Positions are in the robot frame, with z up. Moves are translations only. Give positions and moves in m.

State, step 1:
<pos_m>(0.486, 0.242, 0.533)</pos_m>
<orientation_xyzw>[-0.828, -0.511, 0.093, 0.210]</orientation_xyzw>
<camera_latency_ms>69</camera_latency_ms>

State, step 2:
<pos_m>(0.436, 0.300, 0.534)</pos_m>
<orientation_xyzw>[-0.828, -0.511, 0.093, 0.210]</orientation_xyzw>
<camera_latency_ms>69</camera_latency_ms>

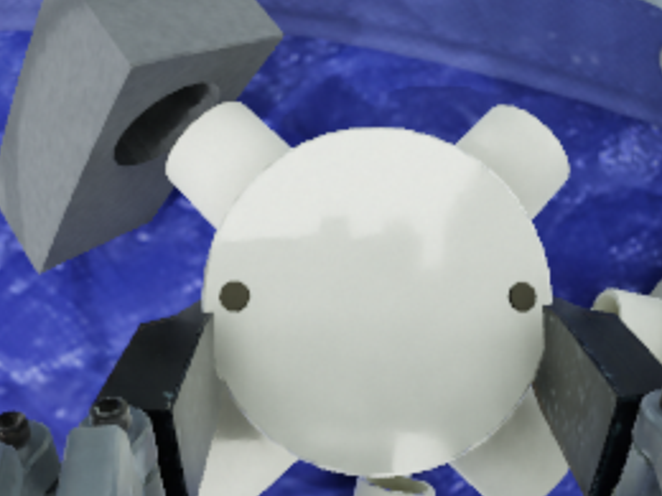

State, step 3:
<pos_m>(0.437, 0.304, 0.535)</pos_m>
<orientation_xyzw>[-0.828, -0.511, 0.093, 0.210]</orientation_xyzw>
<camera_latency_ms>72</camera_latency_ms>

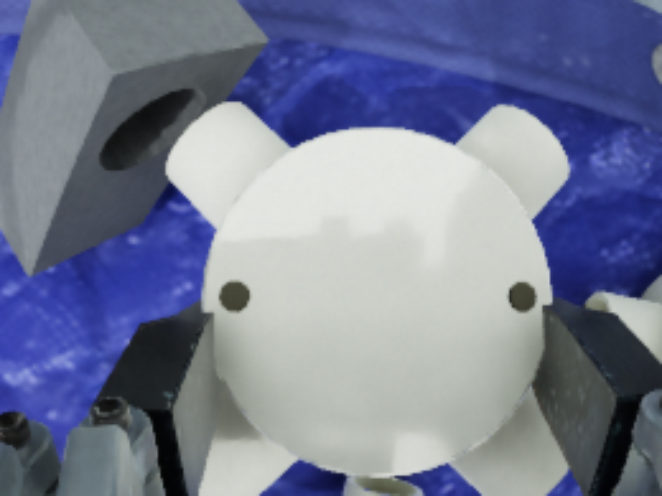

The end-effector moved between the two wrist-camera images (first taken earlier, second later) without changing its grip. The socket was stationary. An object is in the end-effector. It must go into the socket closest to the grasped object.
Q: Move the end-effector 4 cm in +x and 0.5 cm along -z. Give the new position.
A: (0.477, 0.304, 0.530)
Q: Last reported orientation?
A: [-0.828, -0.511, 0.093, 0.210]
